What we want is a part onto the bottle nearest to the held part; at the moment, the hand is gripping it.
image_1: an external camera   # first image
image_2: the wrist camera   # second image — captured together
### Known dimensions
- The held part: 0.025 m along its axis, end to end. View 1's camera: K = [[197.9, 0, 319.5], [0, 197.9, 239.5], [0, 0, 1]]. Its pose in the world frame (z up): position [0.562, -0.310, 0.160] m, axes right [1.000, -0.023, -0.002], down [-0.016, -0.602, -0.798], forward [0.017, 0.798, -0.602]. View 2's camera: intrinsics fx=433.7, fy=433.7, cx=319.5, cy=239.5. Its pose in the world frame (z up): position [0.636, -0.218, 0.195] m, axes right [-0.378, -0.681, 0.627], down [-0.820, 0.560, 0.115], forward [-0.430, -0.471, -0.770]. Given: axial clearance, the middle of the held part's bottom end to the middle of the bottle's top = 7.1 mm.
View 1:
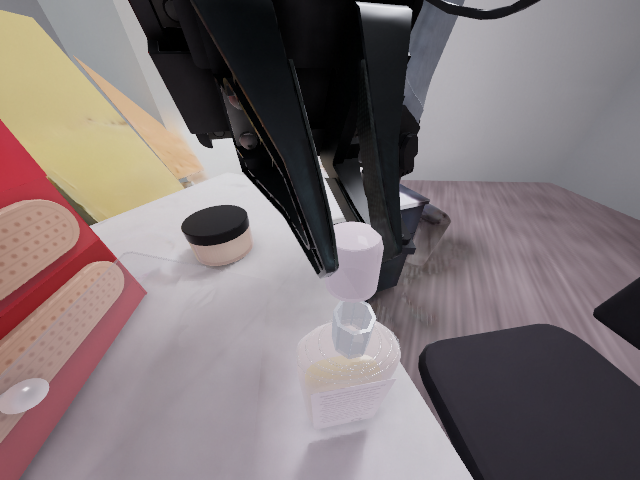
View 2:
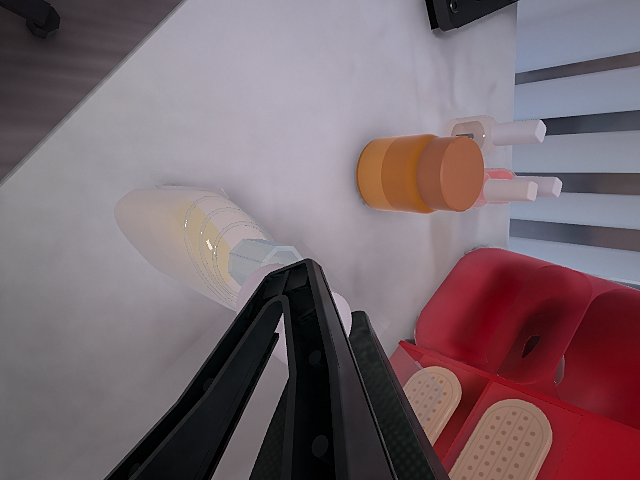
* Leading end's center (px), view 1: [350, 282]
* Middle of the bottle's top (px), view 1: [354, 314]
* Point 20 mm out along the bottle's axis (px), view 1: [360, 280]
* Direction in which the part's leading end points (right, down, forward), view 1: [0.05, 0.84, 0.53]
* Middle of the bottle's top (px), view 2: [282, 272]
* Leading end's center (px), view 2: [271, 300]
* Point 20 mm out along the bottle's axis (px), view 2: [325, 285]
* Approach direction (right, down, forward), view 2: [-0.63, -0.11, 0.77]
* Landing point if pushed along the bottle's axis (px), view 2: [257, 295]
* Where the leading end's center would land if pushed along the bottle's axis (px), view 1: [349, 293]

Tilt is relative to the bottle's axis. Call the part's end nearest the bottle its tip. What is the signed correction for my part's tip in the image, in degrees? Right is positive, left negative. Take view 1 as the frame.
-4°

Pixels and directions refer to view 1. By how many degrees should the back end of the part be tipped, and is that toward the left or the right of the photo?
4°, toward the right.

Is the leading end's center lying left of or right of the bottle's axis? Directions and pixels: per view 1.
Left

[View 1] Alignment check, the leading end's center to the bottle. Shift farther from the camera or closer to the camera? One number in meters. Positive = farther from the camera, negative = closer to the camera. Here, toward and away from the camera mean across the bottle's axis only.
-0.0097

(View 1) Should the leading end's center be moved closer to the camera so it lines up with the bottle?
Yes

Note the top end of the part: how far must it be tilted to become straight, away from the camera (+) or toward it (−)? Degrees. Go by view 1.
-4°
